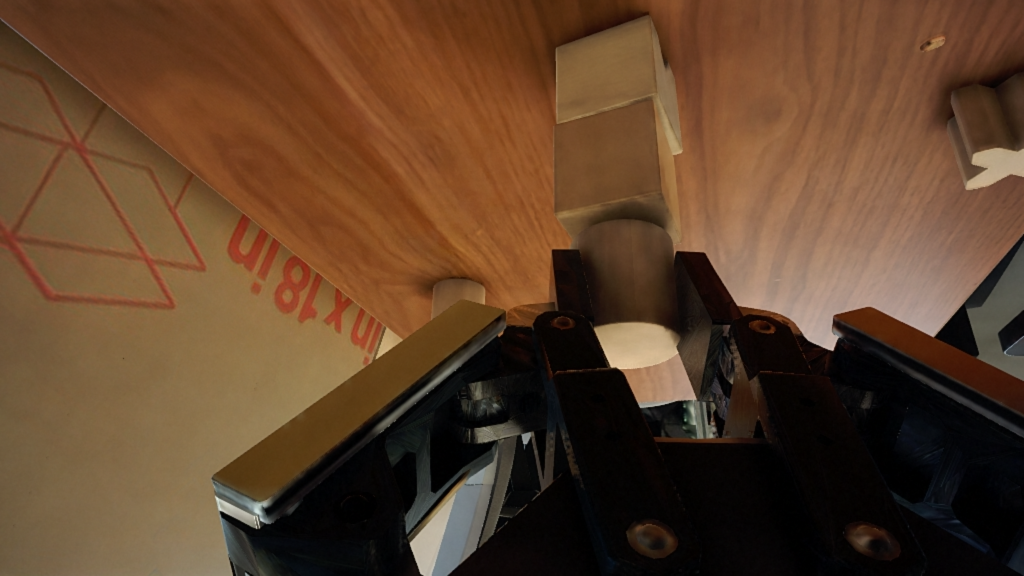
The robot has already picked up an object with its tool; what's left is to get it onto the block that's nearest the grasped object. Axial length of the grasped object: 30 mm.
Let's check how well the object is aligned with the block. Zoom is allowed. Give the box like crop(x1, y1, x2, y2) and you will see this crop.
crop(440, 90, 720, 370)
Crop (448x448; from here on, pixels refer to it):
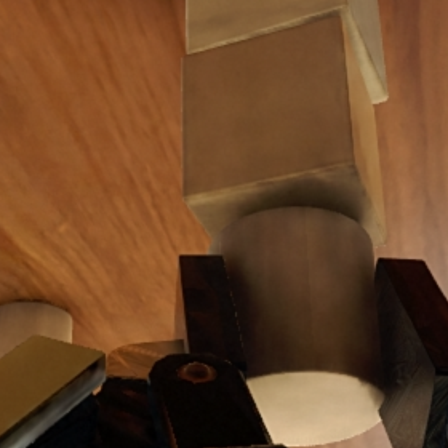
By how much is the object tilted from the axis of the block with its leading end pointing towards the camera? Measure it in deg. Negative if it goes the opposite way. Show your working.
Leading end at (289,253)
30 mm back along its center line: (299,411)
If it were straight, that would be at (299,418)
The difference has a component of 6.0 px towards the camera
At about 2.04 px/mm, that's 6.0 / 2.04 = 2.9 mm
Its rear end leans asin(2.9 / 30) = 6° that way, so its leading end points away from the camera
Answer: -6
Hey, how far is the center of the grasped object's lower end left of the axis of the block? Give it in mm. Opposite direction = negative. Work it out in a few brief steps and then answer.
Leading end at (289,253), block at (288,224)
Gap along the axis ≈ 3.7 mm
Pushed straight on, it lands at (288,235)
Its miss has a component of 1.5 px left
Scale that way ≈ 5.86 px/mm
Offset = 1.5 / 5.86 = 0.3 mm
Answer: 0.3
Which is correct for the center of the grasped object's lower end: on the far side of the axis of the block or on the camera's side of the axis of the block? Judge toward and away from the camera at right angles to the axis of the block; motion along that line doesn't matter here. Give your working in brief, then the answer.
Leading end at (289,253), block at (288,224)
Gap along the axis ≈ 3.7 mm
Pushed straight on, it lands at (288,235)
Its miss has a component of 10.7 px away from the camera
Scale that way ≈ 2.8 px/mm
Offset = 10.7 / 2.8 = 3.8 mm
Answer: Far side
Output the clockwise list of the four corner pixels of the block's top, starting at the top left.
(179,200), (355,163), (390,246), (234,274)
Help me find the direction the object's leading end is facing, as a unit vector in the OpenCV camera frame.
[0.03, -0.87, 0.50]
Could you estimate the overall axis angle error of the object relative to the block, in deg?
6 degrees
